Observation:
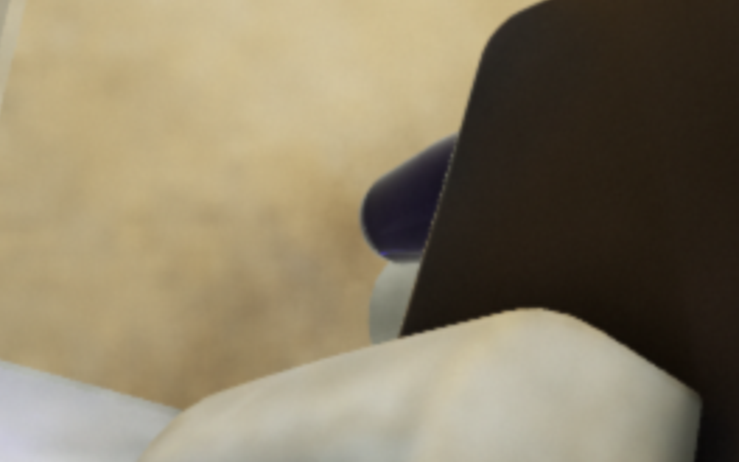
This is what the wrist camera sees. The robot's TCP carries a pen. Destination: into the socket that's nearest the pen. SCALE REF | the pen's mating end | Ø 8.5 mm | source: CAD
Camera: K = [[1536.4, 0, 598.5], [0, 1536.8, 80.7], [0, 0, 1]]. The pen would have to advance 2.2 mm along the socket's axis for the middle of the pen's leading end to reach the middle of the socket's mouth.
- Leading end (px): (382, 225)
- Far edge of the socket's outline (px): (483, 310)
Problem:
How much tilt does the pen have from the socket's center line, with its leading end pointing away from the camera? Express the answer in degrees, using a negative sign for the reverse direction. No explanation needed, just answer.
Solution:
-1
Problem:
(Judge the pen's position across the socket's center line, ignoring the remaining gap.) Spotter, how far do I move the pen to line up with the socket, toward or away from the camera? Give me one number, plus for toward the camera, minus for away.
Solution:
-4 mm
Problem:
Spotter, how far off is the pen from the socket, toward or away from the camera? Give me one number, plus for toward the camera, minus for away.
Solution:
+4 mm
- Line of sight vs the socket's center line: 44°
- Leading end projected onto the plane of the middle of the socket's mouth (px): (359, 233)
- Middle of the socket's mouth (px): (430, 329)
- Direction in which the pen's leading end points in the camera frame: [-0.76, 0.28, 0.59]
